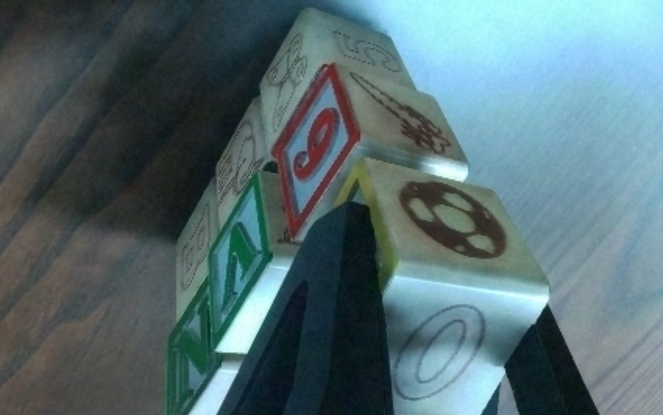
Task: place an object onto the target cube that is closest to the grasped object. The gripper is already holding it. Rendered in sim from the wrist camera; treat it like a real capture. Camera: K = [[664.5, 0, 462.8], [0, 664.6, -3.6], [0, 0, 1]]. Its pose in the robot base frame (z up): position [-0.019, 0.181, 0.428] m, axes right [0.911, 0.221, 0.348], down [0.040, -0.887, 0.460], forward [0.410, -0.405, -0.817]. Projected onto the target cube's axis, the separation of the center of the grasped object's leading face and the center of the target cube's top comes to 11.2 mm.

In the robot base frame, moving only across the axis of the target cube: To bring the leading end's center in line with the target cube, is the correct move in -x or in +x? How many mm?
+x, 1 mm
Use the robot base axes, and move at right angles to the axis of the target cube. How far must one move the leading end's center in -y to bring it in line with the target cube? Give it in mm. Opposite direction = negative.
4
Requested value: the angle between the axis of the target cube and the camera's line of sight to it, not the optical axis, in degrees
47.4°
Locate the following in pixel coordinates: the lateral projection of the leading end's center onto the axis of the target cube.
(398, 244)
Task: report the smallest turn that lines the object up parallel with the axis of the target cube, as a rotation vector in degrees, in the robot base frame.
[7, 3, 0]
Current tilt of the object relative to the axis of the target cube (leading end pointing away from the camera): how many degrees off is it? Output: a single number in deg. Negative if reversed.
7.3
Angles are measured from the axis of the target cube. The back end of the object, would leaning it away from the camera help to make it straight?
Yes
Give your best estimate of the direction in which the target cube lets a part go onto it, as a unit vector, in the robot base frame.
[0.00, 0.00, -1.00]
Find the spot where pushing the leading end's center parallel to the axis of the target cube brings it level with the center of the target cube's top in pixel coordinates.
(382, 192)
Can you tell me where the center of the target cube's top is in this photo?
(384, 205)
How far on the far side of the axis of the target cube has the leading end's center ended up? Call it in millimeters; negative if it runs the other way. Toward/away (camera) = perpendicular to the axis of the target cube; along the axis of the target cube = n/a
-4
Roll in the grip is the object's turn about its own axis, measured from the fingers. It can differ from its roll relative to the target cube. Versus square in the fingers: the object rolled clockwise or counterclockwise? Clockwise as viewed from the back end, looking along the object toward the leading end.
Counterclockwise
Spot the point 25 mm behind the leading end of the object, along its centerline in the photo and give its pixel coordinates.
(431, 328)
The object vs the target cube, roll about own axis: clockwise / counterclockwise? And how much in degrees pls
Counterclockwise, 3.7°
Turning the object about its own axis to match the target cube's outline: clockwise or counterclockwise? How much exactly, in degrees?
Clockwise, 3.7°
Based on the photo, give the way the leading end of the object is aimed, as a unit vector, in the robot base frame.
[0.05, -0.12, -0.99]
